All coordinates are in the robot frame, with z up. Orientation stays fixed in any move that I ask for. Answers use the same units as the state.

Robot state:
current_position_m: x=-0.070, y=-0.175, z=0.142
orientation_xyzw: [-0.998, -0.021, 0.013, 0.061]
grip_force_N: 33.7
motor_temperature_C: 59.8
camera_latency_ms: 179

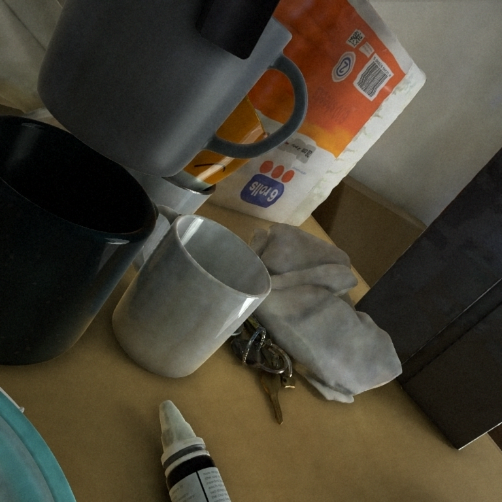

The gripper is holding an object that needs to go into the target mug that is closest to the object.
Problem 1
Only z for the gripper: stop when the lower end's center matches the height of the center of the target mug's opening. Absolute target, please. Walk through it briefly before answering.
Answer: Now at x=-0.070, y=-0.175, z=0.142
Move by x=0.000, y=0.000, z=-0.030
x: -0.070 + 0.000 = -0.070
y: -0.175 + 0.000 = -0.175
z: 0.142 - 0.030 = 0.112
Answer: x=-0.070, y=-0.175, z=0.112
